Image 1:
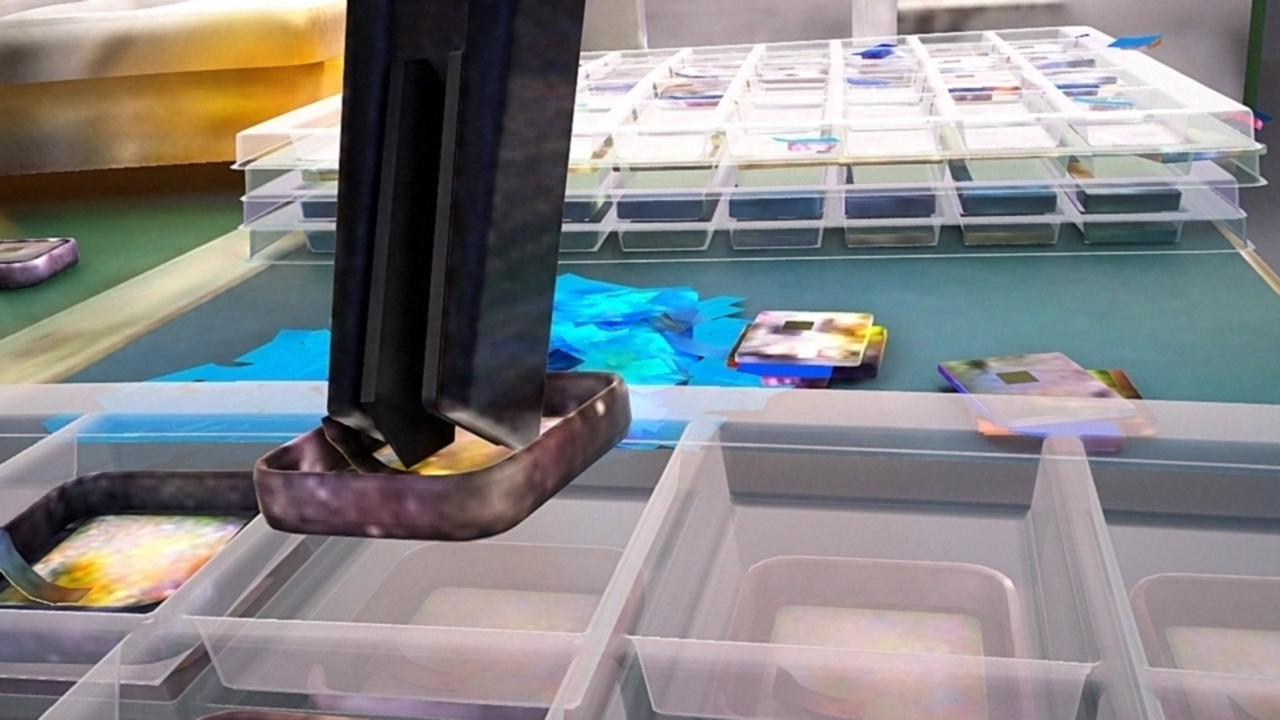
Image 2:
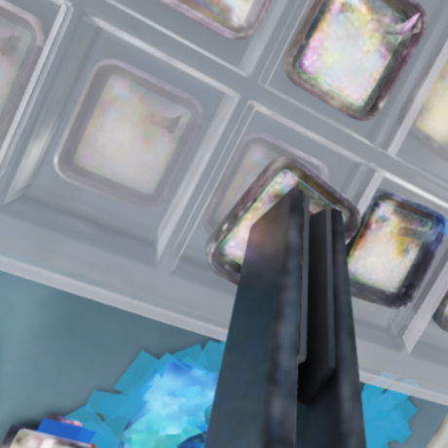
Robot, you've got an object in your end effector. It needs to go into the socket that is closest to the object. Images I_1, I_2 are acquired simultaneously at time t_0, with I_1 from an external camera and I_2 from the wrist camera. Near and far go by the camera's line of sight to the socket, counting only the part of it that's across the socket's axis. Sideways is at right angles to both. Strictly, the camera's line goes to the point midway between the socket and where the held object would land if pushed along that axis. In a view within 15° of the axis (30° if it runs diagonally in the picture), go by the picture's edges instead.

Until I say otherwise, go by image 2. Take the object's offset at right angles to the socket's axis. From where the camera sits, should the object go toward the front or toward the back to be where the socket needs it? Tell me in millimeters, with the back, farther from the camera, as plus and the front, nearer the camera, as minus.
-3 mm
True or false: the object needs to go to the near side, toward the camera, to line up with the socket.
True
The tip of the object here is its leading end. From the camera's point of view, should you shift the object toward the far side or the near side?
The near side
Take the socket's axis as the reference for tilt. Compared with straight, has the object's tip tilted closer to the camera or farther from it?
Closer to the camera.
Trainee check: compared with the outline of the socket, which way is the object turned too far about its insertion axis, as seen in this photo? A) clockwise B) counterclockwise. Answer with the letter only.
A
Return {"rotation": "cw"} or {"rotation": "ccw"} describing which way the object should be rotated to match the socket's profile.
{"rotation": "ccw"}
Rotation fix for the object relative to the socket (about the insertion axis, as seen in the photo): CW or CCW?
CCW
